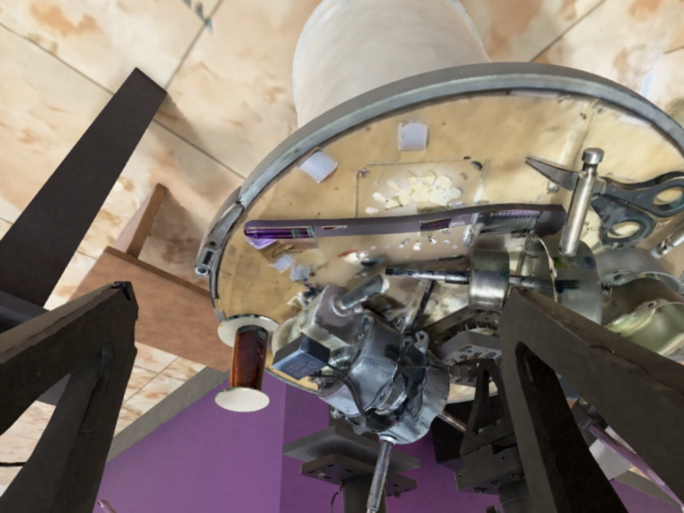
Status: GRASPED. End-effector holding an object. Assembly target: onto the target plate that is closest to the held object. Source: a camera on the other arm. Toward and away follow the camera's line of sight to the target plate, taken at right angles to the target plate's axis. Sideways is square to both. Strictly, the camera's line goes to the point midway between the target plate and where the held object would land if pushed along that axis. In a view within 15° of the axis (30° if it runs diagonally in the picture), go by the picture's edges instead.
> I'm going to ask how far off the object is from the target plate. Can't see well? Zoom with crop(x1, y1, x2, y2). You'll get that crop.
crop(400, 210, 630, 440)
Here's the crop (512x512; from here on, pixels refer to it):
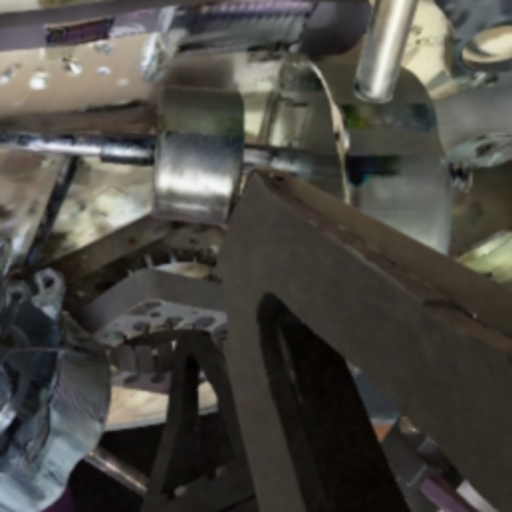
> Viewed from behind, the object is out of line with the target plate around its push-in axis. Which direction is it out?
Counterclockwise
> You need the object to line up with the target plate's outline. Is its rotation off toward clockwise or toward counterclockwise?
It's off toward counterclockwise.
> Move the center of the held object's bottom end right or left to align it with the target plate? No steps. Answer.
Right
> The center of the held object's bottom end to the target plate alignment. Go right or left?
Right
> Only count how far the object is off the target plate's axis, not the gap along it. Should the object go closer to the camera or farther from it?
Closer
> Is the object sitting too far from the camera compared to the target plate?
Yes
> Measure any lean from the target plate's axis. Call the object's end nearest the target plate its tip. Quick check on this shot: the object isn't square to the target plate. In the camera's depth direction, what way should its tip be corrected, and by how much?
Away from the camera, 5°
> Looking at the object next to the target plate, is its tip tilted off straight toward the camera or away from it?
Its tip is tilted off toward the camera.
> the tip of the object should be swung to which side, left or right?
left
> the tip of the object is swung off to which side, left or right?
right
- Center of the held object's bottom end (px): (158, 323)
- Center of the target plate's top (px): (169, 293)
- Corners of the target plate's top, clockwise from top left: (39, 295), (209, 213), (296, 291), (135, 357)
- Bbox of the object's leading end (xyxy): [28, 265, 298, 370]
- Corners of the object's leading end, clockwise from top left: (28, 344), (142, 265), (298, 300), (170, 370)
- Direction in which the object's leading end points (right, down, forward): [-0.02, -0.79, 0.62]
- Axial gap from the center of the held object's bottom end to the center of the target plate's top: 0.010 m
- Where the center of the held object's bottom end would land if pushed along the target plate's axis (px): (151, 301)
